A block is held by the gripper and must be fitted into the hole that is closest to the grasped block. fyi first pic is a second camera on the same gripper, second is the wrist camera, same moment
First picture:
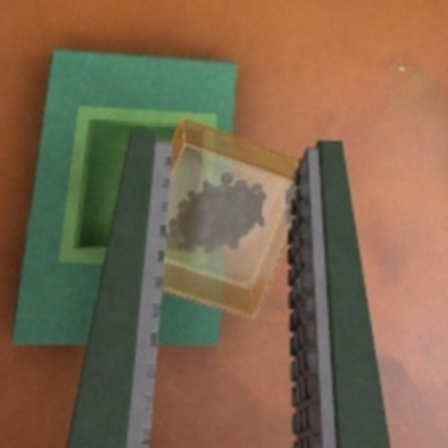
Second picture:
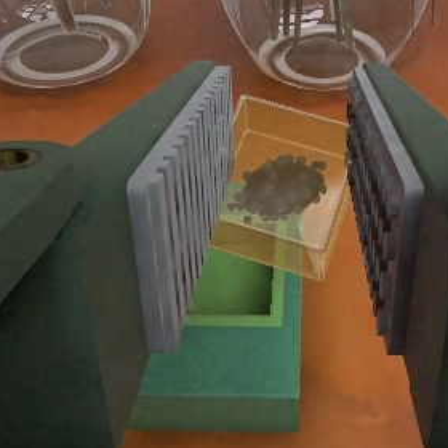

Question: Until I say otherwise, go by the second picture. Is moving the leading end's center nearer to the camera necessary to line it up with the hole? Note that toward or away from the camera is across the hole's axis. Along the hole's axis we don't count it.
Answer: No

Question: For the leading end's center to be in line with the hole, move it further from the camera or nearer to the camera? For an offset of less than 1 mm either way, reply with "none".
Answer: Further

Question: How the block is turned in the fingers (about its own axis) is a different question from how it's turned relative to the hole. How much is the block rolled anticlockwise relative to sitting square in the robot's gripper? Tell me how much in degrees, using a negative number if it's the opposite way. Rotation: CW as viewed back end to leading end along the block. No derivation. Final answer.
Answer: -17.4

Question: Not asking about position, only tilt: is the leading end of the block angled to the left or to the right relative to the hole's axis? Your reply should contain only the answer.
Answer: Right

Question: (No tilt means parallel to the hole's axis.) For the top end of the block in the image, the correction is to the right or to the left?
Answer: right

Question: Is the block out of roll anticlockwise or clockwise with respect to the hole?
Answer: Clockwise

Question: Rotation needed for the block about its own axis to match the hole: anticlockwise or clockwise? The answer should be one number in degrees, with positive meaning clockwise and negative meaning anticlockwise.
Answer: -16.9

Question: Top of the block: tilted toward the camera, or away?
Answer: Toward

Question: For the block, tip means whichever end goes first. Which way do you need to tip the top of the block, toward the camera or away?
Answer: away

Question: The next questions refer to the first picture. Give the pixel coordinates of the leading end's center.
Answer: x=217, y=204

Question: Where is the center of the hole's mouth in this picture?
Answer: x=141, y=184

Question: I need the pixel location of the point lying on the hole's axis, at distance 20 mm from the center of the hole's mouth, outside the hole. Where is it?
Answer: x=137, y=182

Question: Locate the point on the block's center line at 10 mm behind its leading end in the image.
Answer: x=218, y=221

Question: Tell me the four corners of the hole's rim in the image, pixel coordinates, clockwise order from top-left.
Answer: x=89, y=118, x=204, y=125, x=195, y=252, x=73, y=249

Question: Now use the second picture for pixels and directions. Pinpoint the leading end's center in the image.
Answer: x=282, y=201

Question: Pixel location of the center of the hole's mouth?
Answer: x=217, y=265

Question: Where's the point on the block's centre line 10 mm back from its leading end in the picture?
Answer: x=281, y=180

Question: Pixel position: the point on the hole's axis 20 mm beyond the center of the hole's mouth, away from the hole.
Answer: x=209, y=213

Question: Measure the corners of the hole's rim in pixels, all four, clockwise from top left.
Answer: x=172, y=221, x=276, y=223, x=270, y=315, x=150, y=313

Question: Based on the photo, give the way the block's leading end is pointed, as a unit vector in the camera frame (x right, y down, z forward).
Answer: [-0.01, 0.38, 0.92]

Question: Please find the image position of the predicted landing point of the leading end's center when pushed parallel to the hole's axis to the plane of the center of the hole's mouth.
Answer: x=284, y=279

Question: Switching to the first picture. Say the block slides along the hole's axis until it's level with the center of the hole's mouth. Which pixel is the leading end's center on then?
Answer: x=210, y=204

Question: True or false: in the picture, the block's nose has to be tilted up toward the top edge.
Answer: False

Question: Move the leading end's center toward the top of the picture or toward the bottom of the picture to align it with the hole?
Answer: Up
